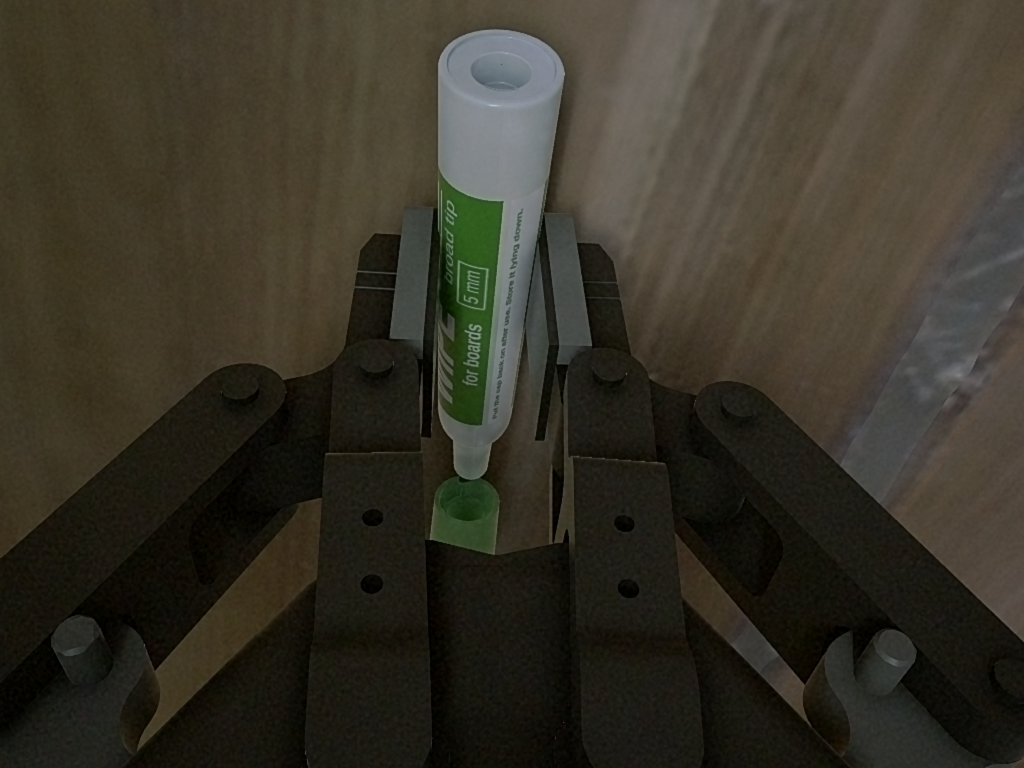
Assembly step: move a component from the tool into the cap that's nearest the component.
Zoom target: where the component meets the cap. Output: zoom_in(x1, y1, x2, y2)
zoom_in(370, 350, 570, 550)
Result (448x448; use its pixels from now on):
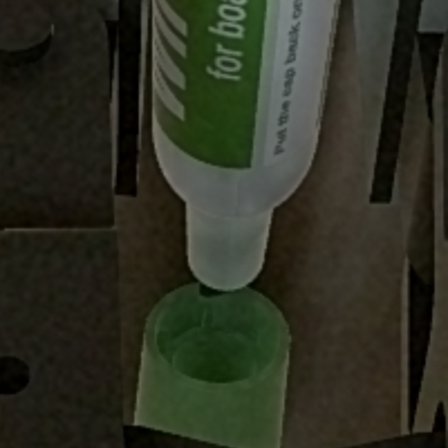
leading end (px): [214, 292]
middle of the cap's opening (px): [217, 334]
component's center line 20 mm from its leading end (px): [221, 192]
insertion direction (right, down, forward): [-0.10, 0.74, 0.67]
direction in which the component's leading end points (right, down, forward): [-0.08, 0.59, 0.80]
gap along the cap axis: 0.5 mm
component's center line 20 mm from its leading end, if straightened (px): [227, 161]
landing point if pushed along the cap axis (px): [214, 295]
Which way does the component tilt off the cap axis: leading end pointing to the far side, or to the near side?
far side
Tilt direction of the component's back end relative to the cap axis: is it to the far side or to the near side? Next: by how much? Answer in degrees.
11.7° to the near side
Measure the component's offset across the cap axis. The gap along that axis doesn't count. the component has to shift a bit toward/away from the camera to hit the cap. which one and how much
toward, 5.4 mm
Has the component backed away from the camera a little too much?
Yes
